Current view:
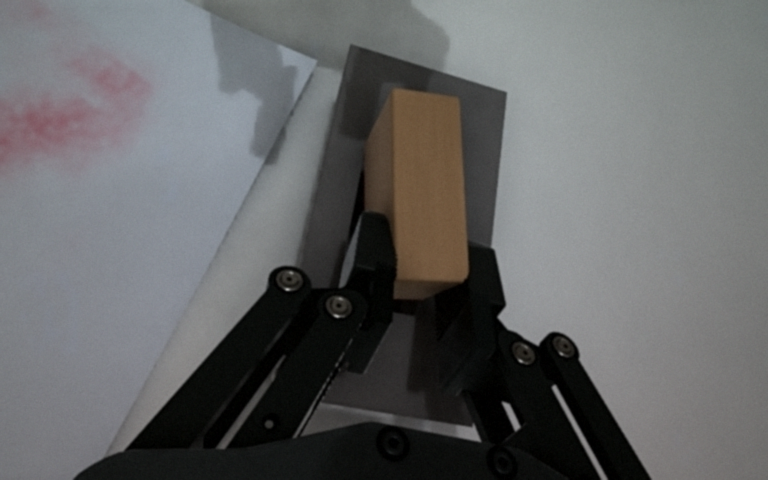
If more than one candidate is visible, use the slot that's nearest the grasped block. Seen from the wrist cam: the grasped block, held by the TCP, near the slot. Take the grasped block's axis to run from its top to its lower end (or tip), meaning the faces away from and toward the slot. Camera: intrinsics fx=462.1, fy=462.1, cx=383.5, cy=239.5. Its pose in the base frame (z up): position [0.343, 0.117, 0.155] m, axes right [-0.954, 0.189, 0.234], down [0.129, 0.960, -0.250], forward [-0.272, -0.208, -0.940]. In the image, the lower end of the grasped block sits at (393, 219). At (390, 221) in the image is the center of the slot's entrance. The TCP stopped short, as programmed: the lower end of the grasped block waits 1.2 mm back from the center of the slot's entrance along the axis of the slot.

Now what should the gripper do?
Roll the grasped block 10° clockwise, as seen from its top. Then push it straight in.
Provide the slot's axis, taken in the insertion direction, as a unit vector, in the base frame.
[0.00, 0.00, -1.00]
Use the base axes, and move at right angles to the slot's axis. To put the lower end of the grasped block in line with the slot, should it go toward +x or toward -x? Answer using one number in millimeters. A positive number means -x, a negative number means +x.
-0.6
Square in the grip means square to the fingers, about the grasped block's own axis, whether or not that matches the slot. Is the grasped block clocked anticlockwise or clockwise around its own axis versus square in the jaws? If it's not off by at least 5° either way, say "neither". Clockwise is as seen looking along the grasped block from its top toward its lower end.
anticlockwise
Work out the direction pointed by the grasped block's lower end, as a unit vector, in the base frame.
[0.02, -0.01, -1.00]
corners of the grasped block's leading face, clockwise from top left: (364, 143), (419, 149), (424, 299), (363, 298)
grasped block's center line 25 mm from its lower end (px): (423, 187)
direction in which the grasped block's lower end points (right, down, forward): [-0.25, 0.25, 0.94]
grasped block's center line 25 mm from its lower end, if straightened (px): (421, 187)
